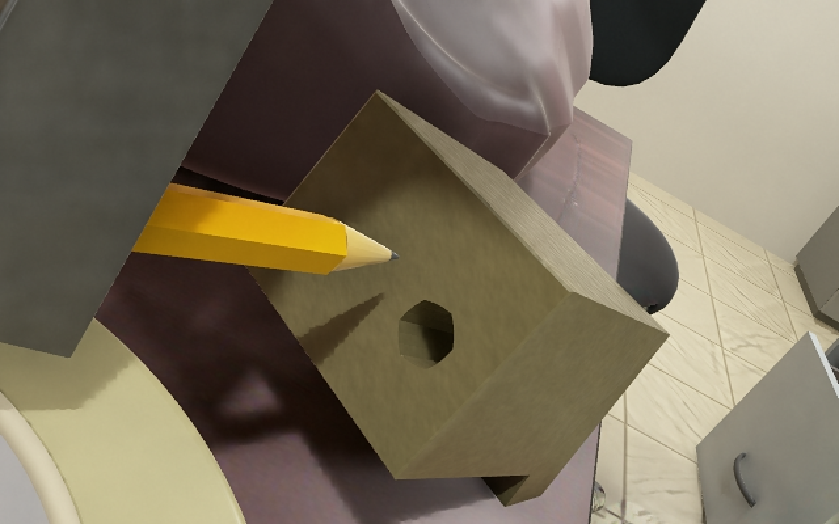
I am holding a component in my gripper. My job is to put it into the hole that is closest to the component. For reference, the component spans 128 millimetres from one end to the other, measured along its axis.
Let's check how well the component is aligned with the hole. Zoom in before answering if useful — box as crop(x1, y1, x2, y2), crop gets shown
crop(240, 90, 530, 380)
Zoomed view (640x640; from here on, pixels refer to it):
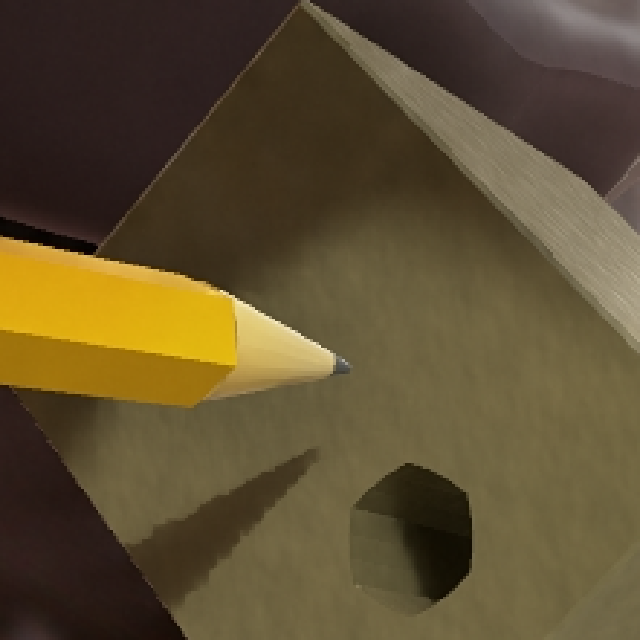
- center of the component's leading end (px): (347, 368)
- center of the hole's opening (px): (409, 539)
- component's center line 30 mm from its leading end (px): (37, 316)
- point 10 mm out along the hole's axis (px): (331, 520)
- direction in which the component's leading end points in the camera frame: [0.54, 0.09, 0.84]
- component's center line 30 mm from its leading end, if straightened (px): (49, 258)
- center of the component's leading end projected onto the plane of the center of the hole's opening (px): (407, 390)
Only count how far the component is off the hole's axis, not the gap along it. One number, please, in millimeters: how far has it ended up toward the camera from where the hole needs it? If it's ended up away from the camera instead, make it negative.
-3.8 mm
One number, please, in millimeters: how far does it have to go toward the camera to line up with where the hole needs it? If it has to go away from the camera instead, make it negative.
+3.8 mm
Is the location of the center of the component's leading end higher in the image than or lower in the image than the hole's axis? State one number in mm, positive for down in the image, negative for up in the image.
-9.9
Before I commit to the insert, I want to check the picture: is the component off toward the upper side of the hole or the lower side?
It's off toward the upper side in the picture.
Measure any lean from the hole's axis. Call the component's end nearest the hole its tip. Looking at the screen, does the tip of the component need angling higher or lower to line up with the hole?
Lower
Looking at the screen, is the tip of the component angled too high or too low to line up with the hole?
Too high
